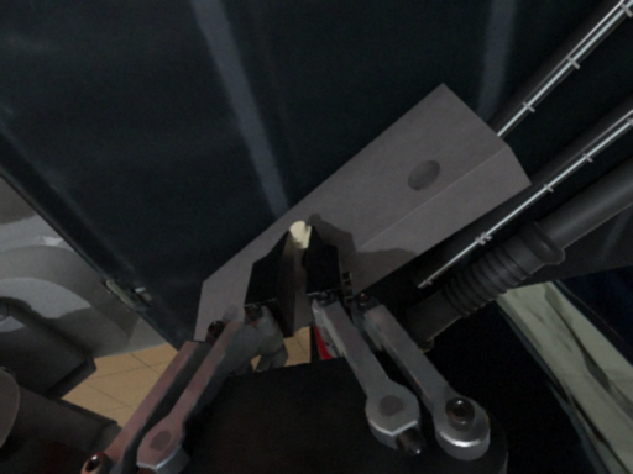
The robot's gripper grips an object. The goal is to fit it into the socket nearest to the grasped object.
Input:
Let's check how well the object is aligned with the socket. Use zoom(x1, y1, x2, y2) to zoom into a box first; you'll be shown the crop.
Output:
zoom(240, 190, 370, 320)
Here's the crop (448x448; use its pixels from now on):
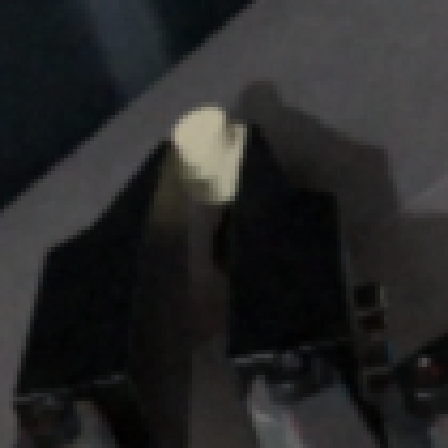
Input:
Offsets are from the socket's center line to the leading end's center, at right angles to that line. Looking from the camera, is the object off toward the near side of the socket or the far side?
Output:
Near side
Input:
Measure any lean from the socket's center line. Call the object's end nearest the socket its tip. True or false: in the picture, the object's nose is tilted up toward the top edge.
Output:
False
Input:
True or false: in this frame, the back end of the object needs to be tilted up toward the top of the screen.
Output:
False
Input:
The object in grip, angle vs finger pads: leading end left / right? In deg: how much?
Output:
right, 7.2 deg
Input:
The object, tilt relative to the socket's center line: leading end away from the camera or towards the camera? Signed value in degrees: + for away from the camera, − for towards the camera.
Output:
7.9
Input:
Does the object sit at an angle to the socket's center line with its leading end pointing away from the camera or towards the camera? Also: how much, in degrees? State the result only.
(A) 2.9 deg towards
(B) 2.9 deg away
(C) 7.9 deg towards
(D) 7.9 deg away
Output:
D
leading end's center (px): (225, 176)
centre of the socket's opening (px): (248, 228)
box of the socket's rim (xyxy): [211, 183, 287, 275]
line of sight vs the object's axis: 52.9 deg
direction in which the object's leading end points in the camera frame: [0.36, 0.71, 0.61]
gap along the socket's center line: 9.8 mm
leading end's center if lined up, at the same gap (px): (203, 198)
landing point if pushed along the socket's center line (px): (270, 207)
